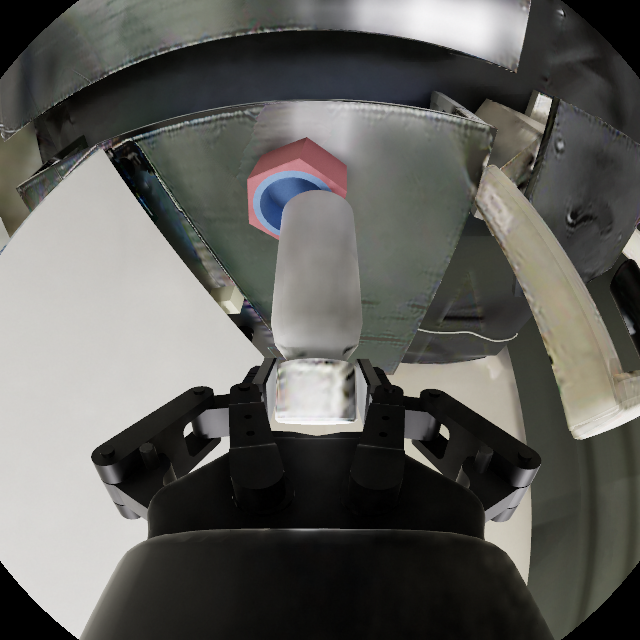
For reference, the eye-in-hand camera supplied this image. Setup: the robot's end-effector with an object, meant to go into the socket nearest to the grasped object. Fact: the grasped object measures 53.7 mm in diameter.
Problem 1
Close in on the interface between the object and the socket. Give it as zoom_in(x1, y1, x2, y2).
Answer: zoom_in(140, 110, 530, 500)
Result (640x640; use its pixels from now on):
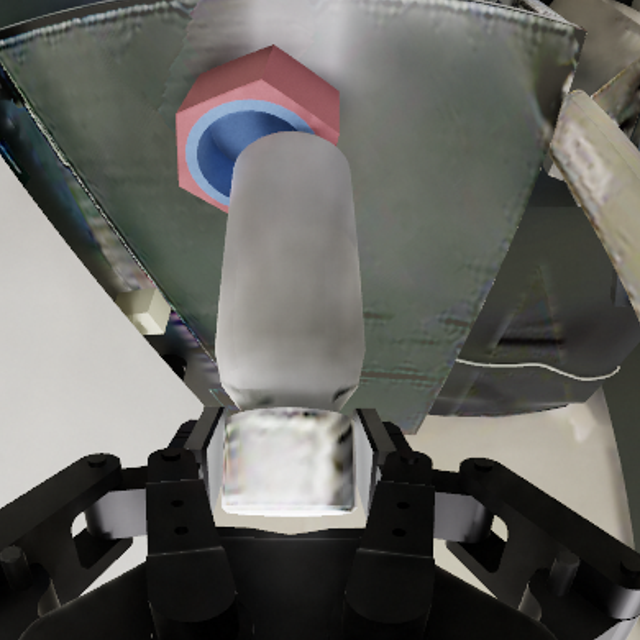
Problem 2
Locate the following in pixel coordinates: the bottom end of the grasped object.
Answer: [291, 171]
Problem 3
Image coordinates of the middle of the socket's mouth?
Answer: [253, 160]
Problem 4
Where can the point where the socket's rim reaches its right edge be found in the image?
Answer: [309, 171]
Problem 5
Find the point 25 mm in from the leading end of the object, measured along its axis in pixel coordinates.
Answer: [291, 211]
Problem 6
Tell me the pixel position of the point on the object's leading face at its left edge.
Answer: [236, 165]
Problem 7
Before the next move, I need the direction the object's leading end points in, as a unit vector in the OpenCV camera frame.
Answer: [0.00, -0.91, 0.41]
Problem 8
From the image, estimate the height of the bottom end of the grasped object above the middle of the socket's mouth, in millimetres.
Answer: 8.5
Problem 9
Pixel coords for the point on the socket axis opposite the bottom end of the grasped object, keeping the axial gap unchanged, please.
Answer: [250, 170]
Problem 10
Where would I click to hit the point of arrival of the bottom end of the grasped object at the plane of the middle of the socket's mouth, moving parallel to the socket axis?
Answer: [293, 161]
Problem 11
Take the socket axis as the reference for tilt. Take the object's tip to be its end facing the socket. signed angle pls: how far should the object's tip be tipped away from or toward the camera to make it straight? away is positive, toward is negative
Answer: +8°
